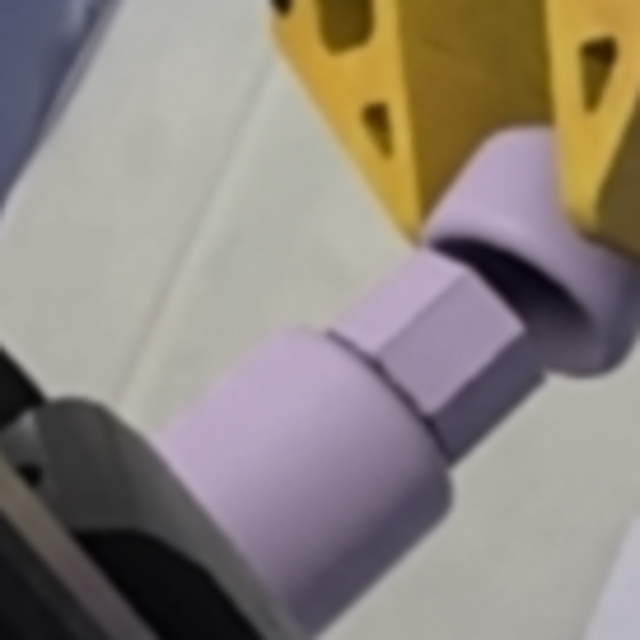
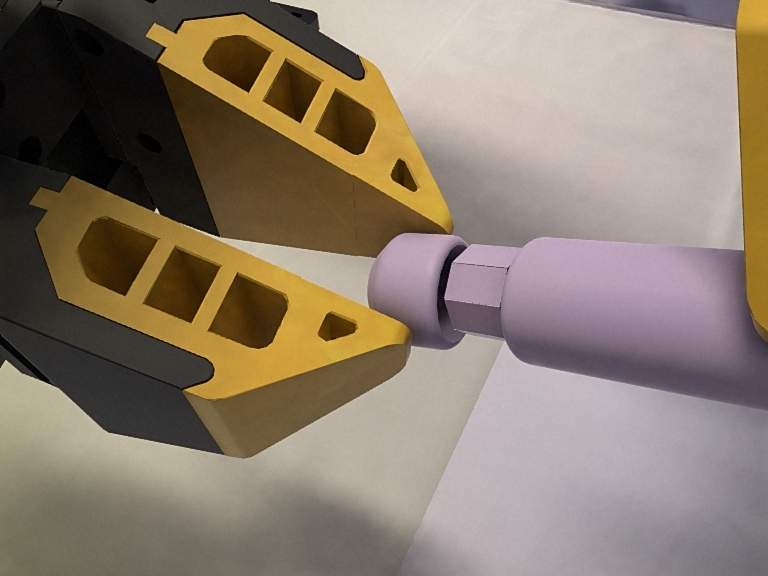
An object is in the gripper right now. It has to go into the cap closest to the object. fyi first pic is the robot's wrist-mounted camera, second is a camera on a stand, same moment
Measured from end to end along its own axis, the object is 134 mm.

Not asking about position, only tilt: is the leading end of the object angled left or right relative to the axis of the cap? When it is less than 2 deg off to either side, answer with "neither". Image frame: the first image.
right
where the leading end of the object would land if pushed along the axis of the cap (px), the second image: [453, 288]
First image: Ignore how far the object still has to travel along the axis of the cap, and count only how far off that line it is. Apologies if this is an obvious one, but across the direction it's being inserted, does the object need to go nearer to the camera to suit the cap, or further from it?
further
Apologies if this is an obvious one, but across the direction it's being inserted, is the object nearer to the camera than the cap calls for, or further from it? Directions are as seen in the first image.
nearer
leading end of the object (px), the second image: [472, 290]
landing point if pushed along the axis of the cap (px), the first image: [498, 291]
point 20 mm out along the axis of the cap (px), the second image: [564, 303]
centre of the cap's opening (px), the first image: [516, 307]
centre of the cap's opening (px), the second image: [457, 293]
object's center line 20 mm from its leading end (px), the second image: [573, 303]
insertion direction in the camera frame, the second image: [-0.87, -0.08, 0.48]
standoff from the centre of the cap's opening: 3.7 mm
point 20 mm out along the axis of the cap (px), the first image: [394, 484]
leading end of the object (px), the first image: [476, 322]
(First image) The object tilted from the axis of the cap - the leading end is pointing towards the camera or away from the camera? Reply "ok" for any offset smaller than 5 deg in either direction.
ok
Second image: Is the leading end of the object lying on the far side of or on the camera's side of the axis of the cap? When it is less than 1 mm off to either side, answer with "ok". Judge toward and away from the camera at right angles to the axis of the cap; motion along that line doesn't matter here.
camera's side
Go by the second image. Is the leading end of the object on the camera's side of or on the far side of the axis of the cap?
camera's side
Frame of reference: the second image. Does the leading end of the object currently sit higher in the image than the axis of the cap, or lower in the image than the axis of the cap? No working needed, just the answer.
higher
